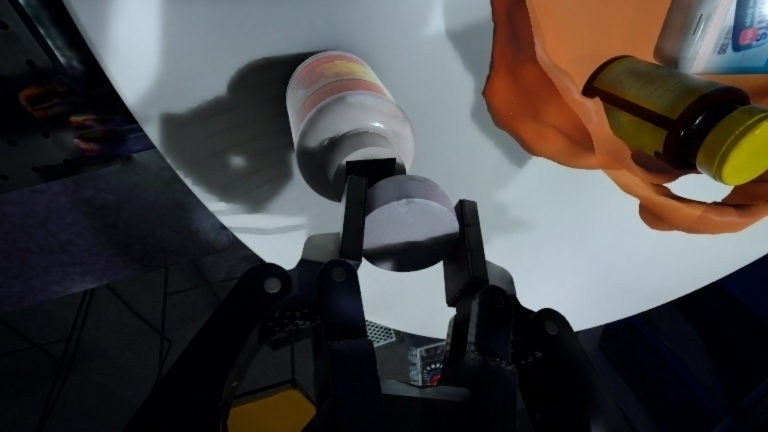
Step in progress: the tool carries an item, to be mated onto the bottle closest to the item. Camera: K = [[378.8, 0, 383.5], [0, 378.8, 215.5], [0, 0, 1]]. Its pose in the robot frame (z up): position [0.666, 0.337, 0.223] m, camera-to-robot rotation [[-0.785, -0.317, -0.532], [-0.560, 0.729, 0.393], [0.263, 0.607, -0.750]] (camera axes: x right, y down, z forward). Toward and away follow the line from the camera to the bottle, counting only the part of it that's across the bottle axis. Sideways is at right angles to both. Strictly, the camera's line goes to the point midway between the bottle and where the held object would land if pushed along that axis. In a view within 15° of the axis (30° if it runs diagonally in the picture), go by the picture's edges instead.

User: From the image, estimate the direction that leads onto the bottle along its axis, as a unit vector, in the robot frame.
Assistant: [0.00, 0.00, -1.00]
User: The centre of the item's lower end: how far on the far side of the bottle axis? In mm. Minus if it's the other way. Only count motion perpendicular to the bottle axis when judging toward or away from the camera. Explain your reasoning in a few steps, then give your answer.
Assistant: Leading end at (403, 210), bottle at (370, 181)
Gap along the axis ≈ 14.2 mm
Pushed straight on, it lands at (394, 191)
Its miss has a component of 19.4 px to the far side
Scale that way ≈ 1.86 px/mm
Offset = 19.4 / 1.86 = 10.4 mm
Answer: 10.4
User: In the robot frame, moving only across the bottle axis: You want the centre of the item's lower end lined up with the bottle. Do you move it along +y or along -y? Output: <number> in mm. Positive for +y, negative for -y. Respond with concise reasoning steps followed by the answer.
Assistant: Move right ≈ -7.4 mm, along [-0.56, -0.83, 0.00]
Move to the far side ≈ -10.4 mm, along [-0.83, 0.56, 0.00]
y: -7.4 × -0.83 + -10.4 × 0.56 = 0.3 mm
Answer: 0.3
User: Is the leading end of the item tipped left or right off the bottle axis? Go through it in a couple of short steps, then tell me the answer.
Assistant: Leading end at (403, 210)
10 mm back along its center line: (406, 227)
If it were straight, that would be at (411, 225)
The difference has a component of 5.7 px left
At about 2.57 px/mm, that's 5.7 / 2.57 = 2.2 mm
Its tail end leans asin(2.2 / 10) = 13° that way, so its leading end points right
Answer: Right
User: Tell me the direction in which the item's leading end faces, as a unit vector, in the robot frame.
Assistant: [-0.14, -0.17, -0.98]
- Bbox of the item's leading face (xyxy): [359, 174, 448, 241]
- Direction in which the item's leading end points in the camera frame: [-0.05, -0.67, 0.74]
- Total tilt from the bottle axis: 13°
